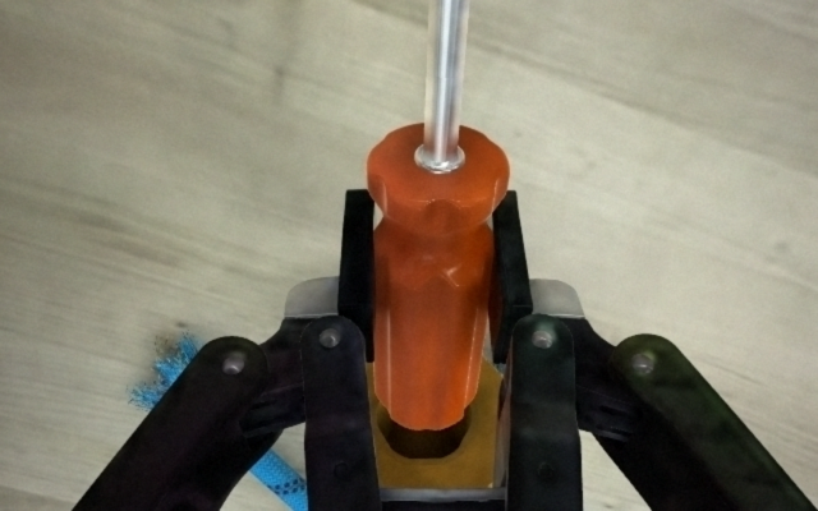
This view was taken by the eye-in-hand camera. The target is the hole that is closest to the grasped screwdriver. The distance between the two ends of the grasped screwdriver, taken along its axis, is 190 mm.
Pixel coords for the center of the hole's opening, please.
(423, 414)
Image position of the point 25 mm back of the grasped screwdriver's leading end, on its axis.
(428, 340)
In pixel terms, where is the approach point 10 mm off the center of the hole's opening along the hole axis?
(424, 399)
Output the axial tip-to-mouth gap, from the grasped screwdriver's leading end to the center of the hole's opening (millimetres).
18.6 mm
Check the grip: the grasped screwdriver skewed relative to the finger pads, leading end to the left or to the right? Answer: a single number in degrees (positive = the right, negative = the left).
-1
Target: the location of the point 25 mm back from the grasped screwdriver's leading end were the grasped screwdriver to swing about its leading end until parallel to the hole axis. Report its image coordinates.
(428, 346)
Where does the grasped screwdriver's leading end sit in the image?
(425, 393)
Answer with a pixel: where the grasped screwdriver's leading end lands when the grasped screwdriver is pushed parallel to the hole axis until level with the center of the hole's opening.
(423, 422)
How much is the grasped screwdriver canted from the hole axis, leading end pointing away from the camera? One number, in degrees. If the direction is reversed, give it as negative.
-4
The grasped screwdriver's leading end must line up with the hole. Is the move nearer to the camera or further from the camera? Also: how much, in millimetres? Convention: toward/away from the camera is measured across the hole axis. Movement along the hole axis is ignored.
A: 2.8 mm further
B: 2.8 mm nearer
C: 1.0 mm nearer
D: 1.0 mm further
A
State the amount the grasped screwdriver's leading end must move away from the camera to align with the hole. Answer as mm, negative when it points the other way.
2.8
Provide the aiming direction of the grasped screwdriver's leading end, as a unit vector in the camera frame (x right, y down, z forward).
[-0.02, 0.72, 0.70]
